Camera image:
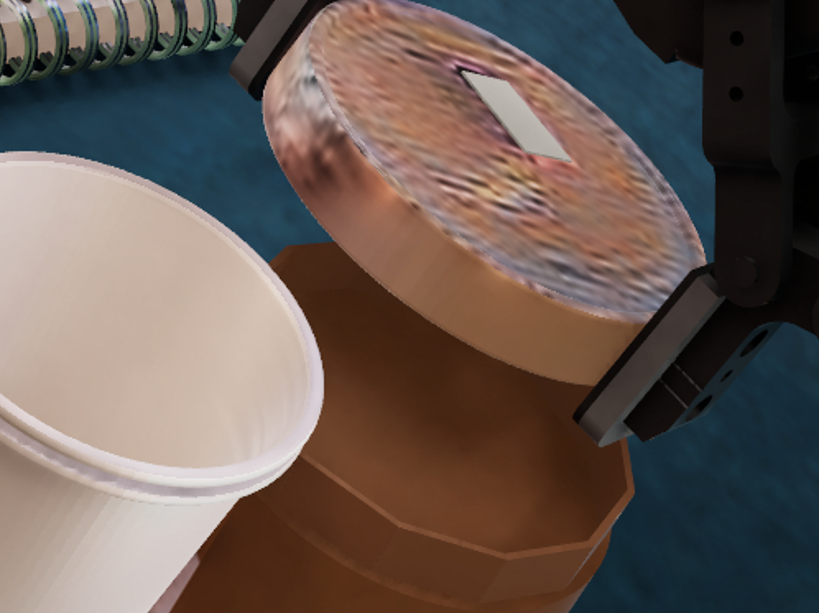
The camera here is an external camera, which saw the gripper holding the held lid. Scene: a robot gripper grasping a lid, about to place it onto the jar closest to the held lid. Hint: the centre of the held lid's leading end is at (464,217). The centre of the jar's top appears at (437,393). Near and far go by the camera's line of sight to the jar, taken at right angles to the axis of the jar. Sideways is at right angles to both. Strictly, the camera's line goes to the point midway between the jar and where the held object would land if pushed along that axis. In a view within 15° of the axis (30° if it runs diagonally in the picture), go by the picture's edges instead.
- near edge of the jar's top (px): (367,509)
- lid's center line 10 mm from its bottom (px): (496,175)
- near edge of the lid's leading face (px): (408,308)
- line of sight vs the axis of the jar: 54.7°
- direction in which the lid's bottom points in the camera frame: [-0.53, 0.71, 0.46]
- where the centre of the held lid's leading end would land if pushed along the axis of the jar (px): (420,288)

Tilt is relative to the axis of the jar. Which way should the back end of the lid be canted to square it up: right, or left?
It should be canted left.

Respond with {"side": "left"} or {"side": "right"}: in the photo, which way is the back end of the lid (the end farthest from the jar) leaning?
{"side": "right"}

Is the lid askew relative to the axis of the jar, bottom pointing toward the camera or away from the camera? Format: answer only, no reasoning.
toward

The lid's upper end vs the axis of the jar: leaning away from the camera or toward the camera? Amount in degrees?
away, 8.1°

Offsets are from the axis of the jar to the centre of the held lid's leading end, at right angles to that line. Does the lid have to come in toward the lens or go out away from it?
in

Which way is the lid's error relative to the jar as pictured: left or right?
Left

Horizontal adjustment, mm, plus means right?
12.3 mm
